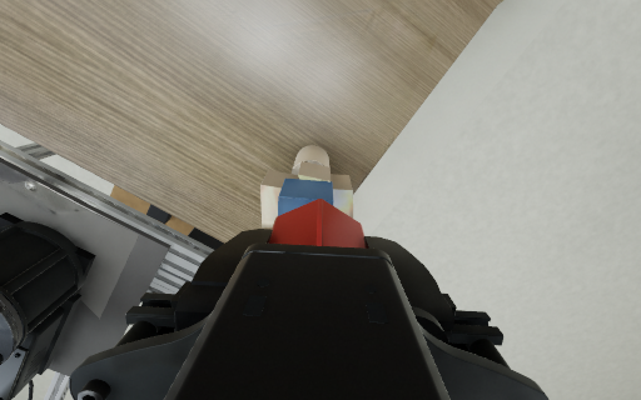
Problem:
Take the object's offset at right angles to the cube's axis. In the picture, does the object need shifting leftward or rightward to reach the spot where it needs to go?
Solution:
It needs shifting leftward.
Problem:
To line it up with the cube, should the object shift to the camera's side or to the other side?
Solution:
the other side
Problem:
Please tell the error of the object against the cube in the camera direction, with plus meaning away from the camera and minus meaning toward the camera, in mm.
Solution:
-4.3 mm
